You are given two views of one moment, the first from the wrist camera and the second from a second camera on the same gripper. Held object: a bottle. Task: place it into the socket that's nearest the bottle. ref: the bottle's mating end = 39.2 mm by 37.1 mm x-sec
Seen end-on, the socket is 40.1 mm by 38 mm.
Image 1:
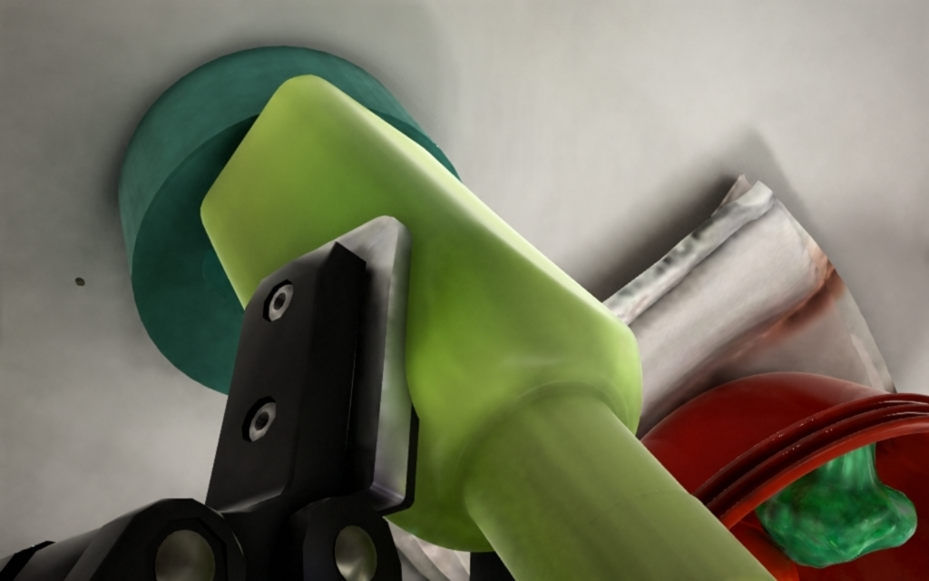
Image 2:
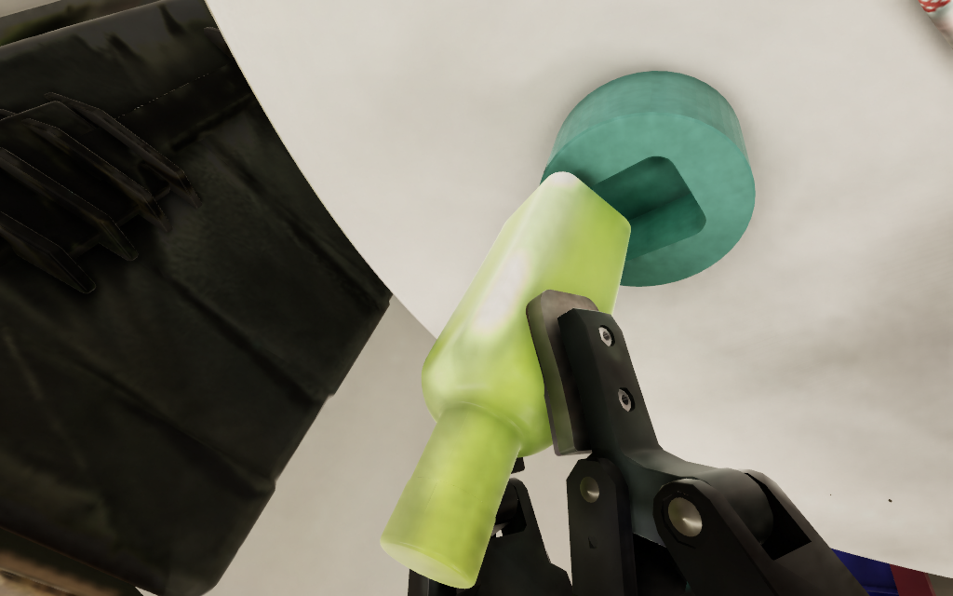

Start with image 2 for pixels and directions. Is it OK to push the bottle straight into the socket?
Not yet. Swing the bottle's back end 3° right and 2° to the far side, pivoting on its leading end. Twist it 16° clockwise, as seen from its back end. Move the bottle 25.2 mm right and 1.6 mm to the near side. Then guide it straight in.
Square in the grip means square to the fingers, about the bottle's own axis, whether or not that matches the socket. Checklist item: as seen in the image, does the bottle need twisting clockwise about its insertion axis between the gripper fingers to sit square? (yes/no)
Yes
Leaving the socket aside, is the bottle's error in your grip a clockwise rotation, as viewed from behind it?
No
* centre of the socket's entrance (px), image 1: [314, 268]
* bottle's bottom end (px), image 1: [322, 190]
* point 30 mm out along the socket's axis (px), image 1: [352, 344]
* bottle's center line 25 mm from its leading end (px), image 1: [363, 245]
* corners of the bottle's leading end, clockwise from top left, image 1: [294, 58], [447, 162], [345, 302], [184, 222]
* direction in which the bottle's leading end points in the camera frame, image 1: [-0.41, -0.47, 0.78]
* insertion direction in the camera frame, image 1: [-0.37, -0.52, 0.76]
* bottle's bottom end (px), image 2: [564, 228]
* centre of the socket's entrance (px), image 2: [636, 214]
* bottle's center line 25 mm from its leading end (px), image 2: [549, 269]
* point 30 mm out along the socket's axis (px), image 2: [632, 265]
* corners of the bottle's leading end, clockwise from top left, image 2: [561, 161], [639, 228], [567, 282], [498, 228]
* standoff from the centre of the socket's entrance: 12.1 mm
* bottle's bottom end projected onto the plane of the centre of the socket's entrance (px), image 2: [569, 210]
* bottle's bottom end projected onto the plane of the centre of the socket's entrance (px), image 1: [307, 165]
